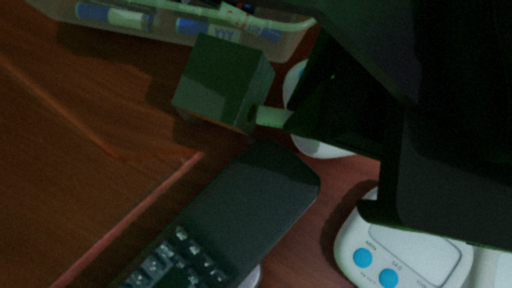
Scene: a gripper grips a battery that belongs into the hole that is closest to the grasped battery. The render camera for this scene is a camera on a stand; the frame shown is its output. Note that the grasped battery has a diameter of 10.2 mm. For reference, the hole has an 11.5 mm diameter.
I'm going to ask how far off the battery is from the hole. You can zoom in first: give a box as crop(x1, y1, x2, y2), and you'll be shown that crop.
crop(220, 60, 320, 160)
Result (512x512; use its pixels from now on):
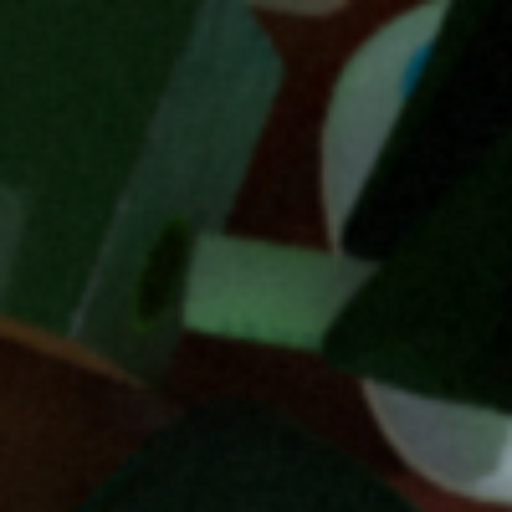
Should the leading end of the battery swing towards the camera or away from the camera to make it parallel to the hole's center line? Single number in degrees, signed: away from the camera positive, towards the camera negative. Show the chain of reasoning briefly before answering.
If it were straight, the battery would be seen about 73° from end-on
It's seen about 86° from end-on
Its back end leans 86 - 73 = 13° away from the camera, so its leading end points towards the camera
Final answer: 13
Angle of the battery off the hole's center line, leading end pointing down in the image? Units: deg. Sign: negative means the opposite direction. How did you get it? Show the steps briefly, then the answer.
Leading end at (188, 279)
10 mm back along its center line: (281, 294)
If it were straight, that would be at (274, 309)
The difference has a component of 16.3 px up in the image
At about 9.52 px/mm, that's 16.3 / 9.52 = 1.7 mm
Its back end leans asin(1.7 / 10) = 10° that way, so its leading end points down in the image
Final answer: 10
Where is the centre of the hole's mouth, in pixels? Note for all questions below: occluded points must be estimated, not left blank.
(161, 273)
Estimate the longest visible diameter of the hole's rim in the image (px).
111
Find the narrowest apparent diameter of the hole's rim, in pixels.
34
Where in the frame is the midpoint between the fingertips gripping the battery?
(383, 310)
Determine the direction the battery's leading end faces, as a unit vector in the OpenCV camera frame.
[-0.98, -0.17, 0.06]
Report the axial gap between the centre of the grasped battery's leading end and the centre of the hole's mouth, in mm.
2.0
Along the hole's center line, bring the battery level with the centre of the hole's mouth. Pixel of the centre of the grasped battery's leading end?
(171, 273)
